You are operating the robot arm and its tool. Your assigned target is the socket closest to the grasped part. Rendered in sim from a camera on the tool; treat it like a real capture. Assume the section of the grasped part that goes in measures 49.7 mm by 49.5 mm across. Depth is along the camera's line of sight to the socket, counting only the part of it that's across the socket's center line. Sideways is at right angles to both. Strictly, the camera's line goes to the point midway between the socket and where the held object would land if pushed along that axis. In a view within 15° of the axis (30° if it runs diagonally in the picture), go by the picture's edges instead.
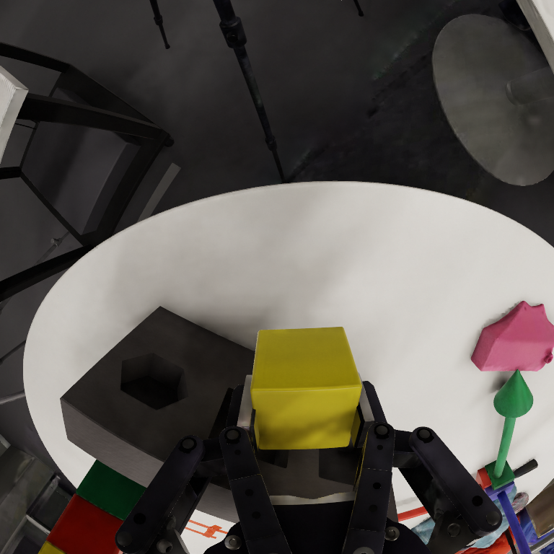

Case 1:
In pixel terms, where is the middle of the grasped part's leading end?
(302, 417)
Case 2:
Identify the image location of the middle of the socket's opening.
(255, 425)
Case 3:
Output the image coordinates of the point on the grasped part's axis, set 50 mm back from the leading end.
(303, 354)
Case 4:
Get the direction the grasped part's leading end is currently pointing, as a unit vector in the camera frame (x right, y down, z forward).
[0.04, 0.92, 0.39]
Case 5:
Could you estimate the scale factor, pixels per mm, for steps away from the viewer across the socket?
1.1
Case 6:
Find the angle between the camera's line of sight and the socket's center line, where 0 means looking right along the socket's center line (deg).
42°
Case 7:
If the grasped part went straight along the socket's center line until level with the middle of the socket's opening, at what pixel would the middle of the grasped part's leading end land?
(284, 439)
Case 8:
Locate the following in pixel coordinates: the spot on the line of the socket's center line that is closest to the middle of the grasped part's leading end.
(270, 401)
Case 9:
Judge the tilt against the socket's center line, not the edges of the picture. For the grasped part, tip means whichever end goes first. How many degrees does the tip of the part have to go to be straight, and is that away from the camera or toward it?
13°, toward the camera
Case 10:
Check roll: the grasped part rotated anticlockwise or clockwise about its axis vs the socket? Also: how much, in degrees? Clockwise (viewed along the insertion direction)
Anticlockwise, 6°
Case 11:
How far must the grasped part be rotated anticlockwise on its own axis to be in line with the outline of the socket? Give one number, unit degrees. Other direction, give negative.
-6
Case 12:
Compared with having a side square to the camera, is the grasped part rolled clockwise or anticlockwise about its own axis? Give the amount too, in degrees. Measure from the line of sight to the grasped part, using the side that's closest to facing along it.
Anticlockwise, 4°
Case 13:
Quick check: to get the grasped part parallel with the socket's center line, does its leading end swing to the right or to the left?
Left
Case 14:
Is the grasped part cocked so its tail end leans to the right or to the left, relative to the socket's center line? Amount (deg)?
Left, 22°
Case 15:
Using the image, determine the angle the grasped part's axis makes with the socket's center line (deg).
26°
